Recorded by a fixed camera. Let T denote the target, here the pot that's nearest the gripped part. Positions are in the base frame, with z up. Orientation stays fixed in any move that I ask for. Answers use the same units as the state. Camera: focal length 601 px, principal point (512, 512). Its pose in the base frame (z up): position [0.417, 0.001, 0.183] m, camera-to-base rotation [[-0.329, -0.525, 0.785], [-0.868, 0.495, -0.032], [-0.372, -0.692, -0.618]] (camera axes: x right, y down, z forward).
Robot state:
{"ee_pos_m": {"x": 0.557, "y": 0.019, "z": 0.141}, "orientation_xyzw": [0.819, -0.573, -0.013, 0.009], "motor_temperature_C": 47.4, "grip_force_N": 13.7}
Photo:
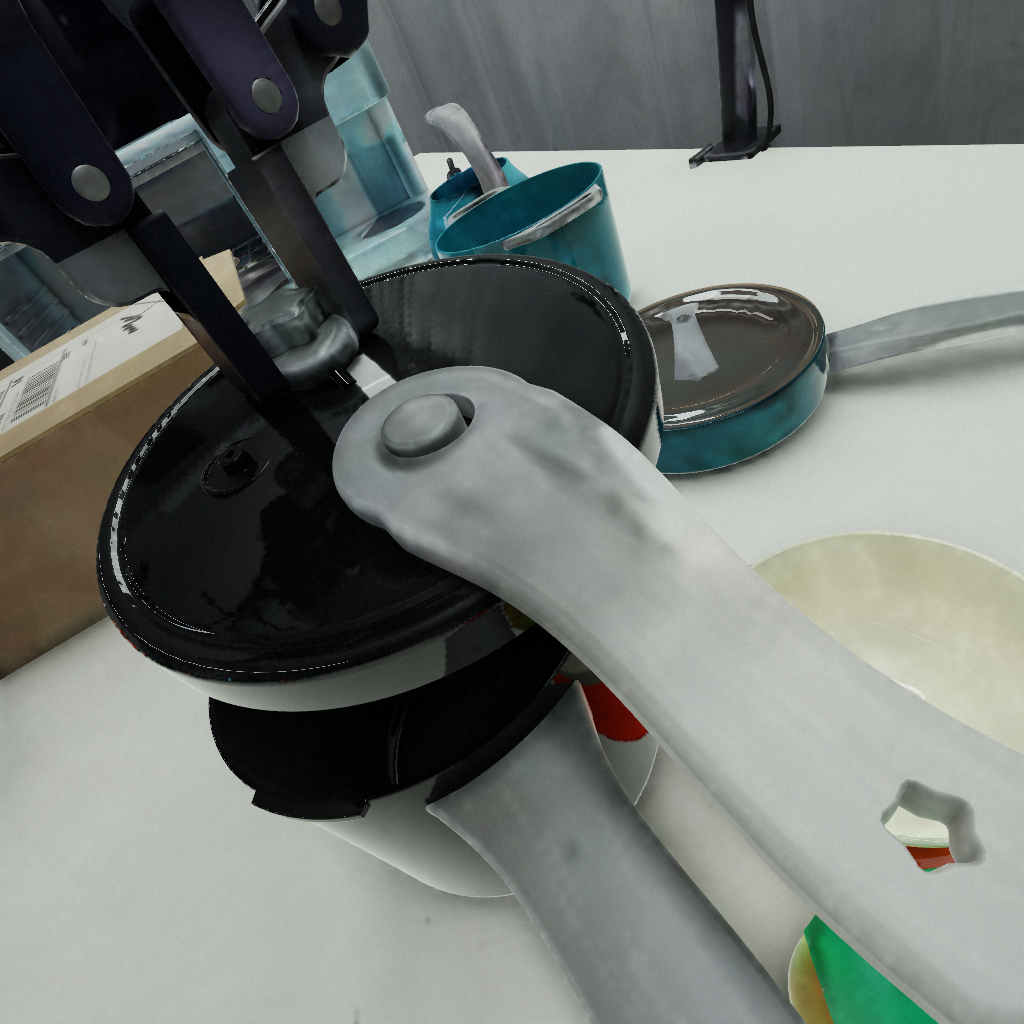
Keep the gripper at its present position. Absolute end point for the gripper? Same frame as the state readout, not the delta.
{"x": 0.557, "y": 0.019, "z": 0.141}
